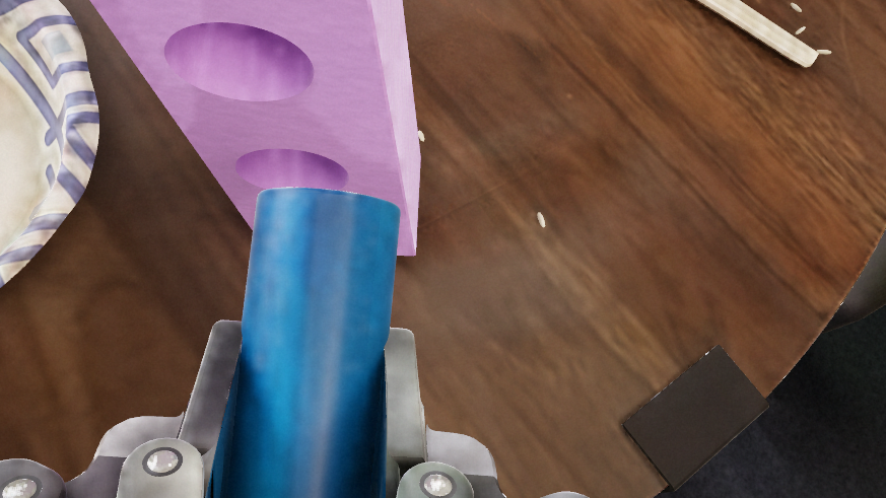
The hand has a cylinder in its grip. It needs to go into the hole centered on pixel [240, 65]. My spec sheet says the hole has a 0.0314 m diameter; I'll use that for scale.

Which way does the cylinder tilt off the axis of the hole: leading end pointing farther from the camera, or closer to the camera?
Closer
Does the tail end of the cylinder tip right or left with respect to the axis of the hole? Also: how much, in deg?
0°
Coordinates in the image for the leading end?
(330,200)
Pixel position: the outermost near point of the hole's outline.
(240,23)
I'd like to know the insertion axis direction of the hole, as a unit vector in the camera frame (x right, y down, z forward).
[0.05, -0.93, 0.37]
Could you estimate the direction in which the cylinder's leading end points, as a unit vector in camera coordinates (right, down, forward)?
[0.09, -0.98, 0.16]
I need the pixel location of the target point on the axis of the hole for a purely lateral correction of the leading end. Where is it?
(221,188)
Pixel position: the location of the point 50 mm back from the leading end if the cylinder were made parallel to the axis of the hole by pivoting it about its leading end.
(305,456)
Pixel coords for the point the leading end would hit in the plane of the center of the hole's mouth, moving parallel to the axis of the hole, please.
(341,78)
